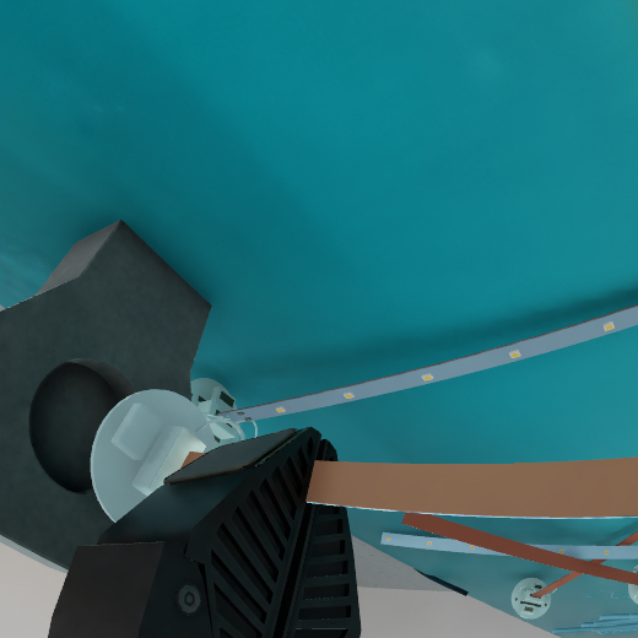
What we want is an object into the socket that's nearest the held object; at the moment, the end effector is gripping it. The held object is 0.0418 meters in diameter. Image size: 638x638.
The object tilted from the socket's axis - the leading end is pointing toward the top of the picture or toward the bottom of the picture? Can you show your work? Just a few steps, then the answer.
Leading end at (155, 463)
50 mm back along its center line: (288, 477)
If it were straight, that would be at (298, 461)
The difference has a component of 14.4 px toward the bottom of the picture
At about 4.47 px/mm, that's 14.4 / 4.47 = 3.2 mm
Its tail end leans asin(3.2 / 50) = 4° that way, so its leading end points toward the top of the picture
Final answer: Up
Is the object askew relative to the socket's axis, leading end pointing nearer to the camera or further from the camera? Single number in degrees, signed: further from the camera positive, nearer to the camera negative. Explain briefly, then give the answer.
Leading end at (155, 463)
50 mm back along its center line: (288, 477)
If it were straight, that would be at (298, 461)
The difference has a component of 10.5 px nearer to the camera
At about 2.85 px/mm, that's 10.5 / 2.85 = 3.7 mm
Its tail end leans asin(3.7 / 50) = 4° that way, so its leading end points further from the camera
Final answer: +4
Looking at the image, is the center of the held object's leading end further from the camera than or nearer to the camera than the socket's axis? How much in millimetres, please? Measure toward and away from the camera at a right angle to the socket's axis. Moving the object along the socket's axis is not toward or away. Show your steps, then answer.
Leading end at (155, 463), socket at (90, 426)
Gap along the axis ≈ 27.9 mm
Pushed straight in, it lands at (100, 462)
Its miss has a component of 8.9 px further from the camera
Scale that way ≈ 2.65 px/mm
Offset = 8.9 / 2.65 = 3.4 mm
Final answer: Further, 3.4 mm
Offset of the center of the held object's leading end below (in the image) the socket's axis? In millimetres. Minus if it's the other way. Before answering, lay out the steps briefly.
Leading end at (155, 463), socket at (90, 426)
Gap along the axis ≈ 27.9 mm
Pushed straight in, it lands at (100, 462)
Its miss has a component of 35.6 px toward the bottom of the picture
Scale that way ≈ 3.14 px/mm
Offset = 35.6 / 3.14 = 11.3 mm
Final answer: +11.3
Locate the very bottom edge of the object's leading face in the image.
(156, 535)
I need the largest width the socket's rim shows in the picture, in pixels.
137 px
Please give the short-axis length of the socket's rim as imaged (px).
115 px
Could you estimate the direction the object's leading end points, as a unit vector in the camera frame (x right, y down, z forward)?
[-0.69, 0.21, 0.69]
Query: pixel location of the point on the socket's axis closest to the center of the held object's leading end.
(144, 423)
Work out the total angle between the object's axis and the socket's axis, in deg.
6°
